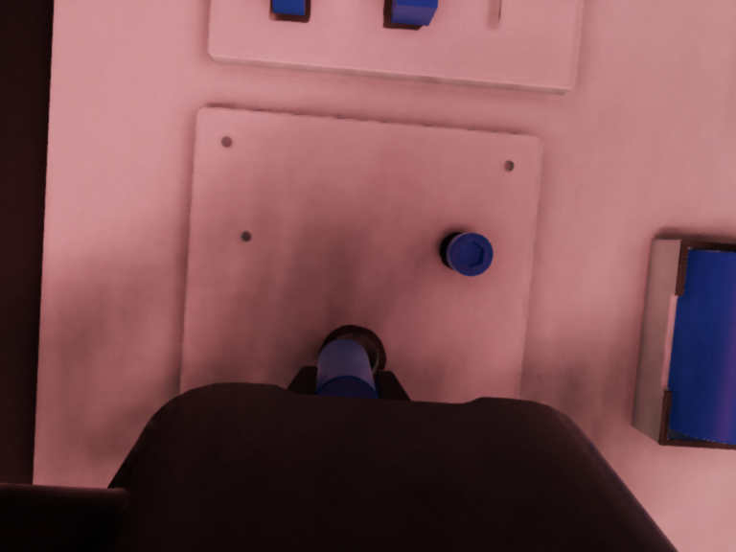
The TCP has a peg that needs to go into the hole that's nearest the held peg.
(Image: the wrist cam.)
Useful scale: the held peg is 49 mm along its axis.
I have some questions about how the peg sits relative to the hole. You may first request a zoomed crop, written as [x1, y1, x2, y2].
[280, 300, 400, 420]
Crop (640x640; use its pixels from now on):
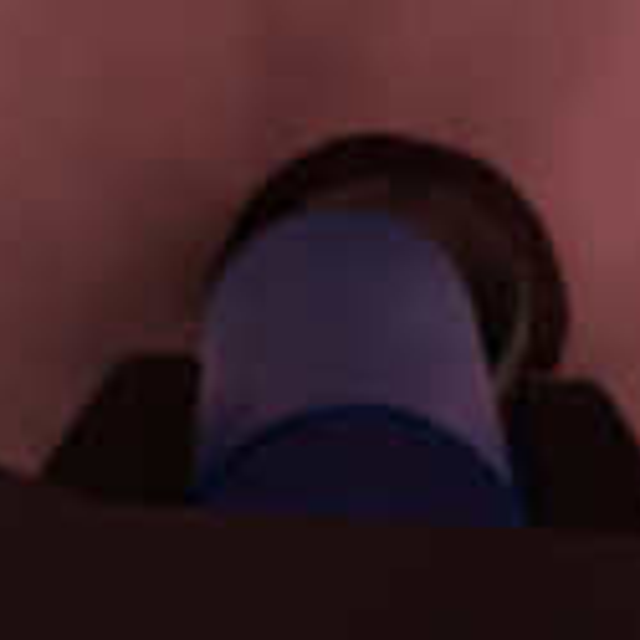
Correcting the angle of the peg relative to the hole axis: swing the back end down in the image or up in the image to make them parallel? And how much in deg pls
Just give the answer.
1° up
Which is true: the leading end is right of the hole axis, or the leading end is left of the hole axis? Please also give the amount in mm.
3.1 mm left
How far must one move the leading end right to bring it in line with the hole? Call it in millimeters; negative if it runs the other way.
+3.1
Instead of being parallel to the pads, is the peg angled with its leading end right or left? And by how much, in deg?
1° right
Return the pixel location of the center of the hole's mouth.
(389, 315)
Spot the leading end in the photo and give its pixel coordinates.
(339, 336)
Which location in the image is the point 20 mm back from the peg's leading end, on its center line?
(343, 418)
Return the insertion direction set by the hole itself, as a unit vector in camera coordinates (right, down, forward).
[-0.05, -0.07, 1.00]
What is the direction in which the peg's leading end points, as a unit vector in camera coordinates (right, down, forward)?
[-0.05, -0.09, 1.00]
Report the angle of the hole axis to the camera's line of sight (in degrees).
12
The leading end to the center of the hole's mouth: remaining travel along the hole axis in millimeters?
Unclear from nearly end-on: about 0 to 10 mm. A look from the side would help.
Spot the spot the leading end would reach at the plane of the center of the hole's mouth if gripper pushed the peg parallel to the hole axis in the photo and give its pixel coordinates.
(338, 315)
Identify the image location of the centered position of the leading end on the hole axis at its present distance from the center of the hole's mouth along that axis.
(392, 335)
